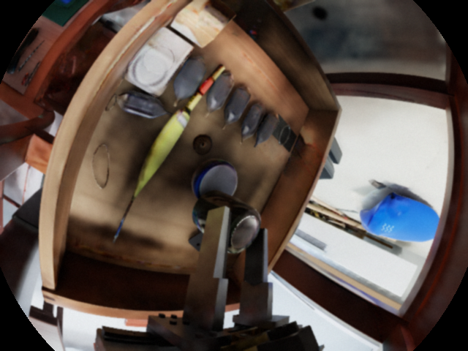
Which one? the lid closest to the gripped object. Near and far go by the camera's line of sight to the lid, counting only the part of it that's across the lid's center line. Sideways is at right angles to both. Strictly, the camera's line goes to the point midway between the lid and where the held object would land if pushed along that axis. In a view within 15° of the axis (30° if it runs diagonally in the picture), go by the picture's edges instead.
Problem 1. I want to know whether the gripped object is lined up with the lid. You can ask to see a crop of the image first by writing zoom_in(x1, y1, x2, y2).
zoom_in(130, 110, 280, 260)
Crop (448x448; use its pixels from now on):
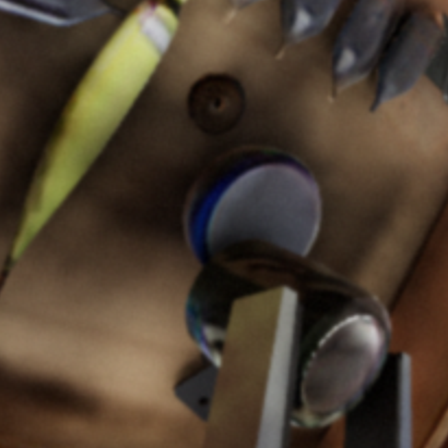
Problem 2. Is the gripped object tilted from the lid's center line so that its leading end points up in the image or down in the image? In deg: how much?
Down, 6.8°
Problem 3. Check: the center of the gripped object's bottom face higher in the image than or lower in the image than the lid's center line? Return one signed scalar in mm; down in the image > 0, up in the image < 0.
23
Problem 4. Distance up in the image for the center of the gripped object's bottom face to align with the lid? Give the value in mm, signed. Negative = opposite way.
23
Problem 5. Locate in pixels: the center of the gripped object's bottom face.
x=236, y=295
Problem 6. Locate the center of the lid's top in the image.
x=265, y=223
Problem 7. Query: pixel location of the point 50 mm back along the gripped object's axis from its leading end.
x=345, y=357
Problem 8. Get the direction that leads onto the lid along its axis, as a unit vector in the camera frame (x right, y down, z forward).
[-0.57, -0.26, 0.78]
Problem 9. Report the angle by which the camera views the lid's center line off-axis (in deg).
35.3°
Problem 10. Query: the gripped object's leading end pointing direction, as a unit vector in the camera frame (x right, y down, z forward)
[-0.62, -0.15, 0.77]
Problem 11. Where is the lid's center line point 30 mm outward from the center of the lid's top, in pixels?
x=321, y=257
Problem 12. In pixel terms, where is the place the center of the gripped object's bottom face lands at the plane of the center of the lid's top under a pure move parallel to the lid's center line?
x=230, y=289
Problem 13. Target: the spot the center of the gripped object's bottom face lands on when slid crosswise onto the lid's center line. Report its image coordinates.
x=272, y=228
